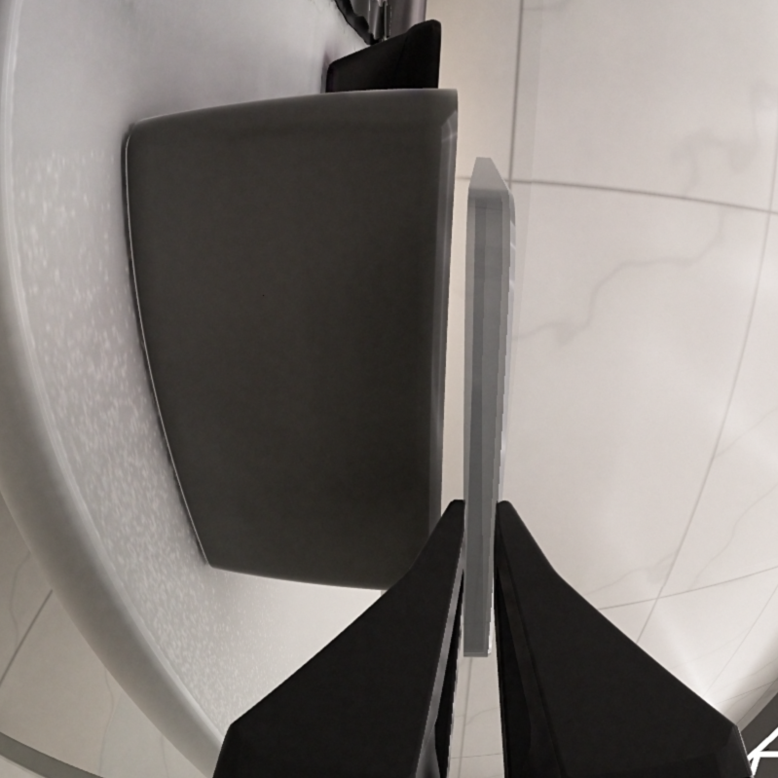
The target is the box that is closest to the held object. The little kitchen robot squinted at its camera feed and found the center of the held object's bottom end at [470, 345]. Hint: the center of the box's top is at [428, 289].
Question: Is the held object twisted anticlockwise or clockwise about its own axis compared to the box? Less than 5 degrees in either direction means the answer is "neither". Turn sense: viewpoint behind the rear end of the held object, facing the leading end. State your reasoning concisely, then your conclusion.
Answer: Across its leading end, its midline runs from [468, 481] to [474, 164]
Matched to the box, that would run from [468, 484] to [474, 164]
So it's rolled about 1° anticlockwise
Answer: neither
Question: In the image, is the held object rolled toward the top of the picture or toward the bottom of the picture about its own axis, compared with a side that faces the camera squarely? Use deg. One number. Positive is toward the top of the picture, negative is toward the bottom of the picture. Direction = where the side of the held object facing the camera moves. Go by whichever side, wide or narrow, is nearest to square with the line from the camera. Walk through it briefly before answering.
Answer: Across its leading end, its midline runs from [468, 481] to [474, 164]
Square to the camera, that would run from [467, 514] to [474, 175]
So it's rolled about 24° toward the bottom of the picture
Answer: -24
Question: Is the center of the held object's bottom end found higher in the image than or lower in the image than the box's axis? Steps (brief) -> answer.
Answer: Leading end at [470, 345], box at [428, 289]
Gap along the axis ≈ 17.5 mm
Pushed straight on, it lands at [427, 344]
Its miss has a component of 55.3 px toward the bottom of the picture
Scale that way ≈ 2.48 px/mm
Offset = 55.3 / 2.48 = 22.3 mm
Answer: lower
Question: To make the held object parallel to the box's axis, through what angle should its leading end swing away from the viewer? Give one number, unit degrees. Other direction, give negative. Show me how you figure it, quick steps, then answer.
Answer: Leading end at [470, 345]
10 mm back along its center line: [495, 345]
If it were straight, that would be at [495, 345]
The difference has a component of 0.6 px toward the viewer
At about 0.46 px/mm, that's 0.6 / 0.46 = 1.3 mm
Its rear end leans asin(1.3 / 10) = 7° that way, so its leading end points away from the viewer
Answer: -7
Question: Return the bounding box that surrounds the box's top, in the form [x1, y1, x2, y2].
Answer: [420, 78, 461, 610]
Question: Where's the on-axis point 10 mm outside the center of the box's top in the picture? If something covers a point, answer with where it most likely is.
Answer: [452, 289]
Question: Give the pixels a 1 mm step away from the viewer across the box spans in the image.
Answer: 0.2
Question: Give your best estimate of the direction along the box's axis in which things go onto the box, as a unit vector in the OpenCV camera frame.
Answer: [-0.99, -0.01, -0.15]
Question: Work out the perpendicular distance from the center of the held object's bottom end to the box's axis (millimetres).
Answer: 22.5 mm
